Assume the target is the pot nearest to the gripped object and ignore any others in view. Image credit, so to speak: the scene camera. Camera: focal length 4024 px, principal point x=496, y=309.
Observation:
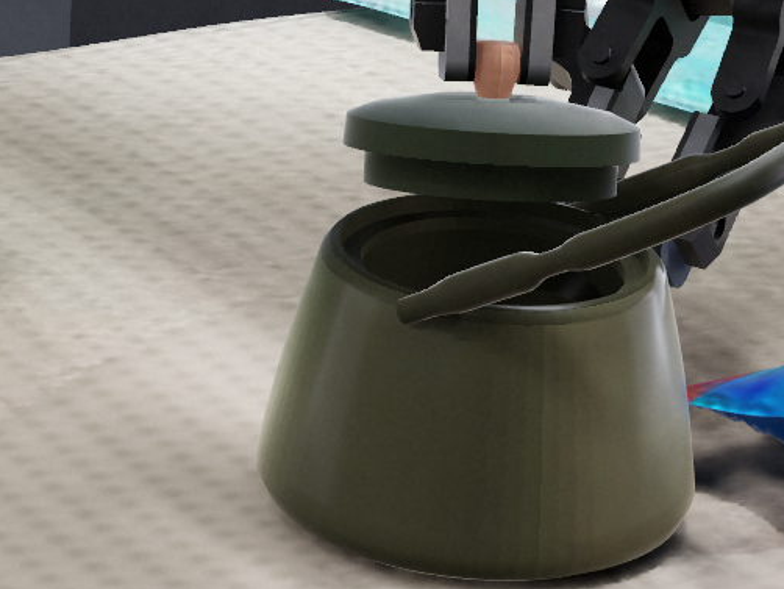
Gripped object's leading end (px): x=489, y=187
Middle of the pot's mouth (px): x=494, y=248
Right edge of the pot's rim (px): x=650, y=261
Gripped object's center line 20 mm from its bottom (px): x=494, y=97
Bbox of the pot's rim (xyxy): [341, 194, 649, 305]
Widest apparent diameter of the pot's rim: 310 px
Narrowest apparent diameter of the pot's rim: 109 px
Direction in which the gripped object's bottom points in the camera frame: [-0.06, 0.99, 0.13]
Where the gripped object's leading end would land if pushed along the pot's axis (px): x=485, y=241
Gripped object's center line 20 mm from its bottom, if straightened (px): x=497, y=101

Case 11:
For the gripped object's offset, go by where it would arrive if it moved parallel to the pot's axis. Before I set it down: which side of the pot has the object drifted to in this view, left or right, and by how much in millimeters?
Left, 2.3 millimeters

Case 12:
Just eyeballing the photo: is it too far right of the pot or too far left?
It's too far left.

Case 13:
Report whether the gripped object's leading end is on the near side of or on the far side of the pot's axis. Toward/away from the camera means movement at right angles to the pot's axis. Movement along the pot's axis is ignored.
Far side

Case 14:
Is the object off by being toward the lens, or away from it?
Away from the lens, 3.6 mm.

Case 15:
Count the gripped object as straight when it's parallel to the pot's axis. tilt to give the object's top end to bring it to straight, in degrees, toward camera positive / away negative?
+14°

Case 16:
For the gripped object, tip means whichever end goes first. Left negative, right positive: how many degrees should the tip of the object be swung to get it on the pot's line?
-2°
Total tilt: 14 degrees
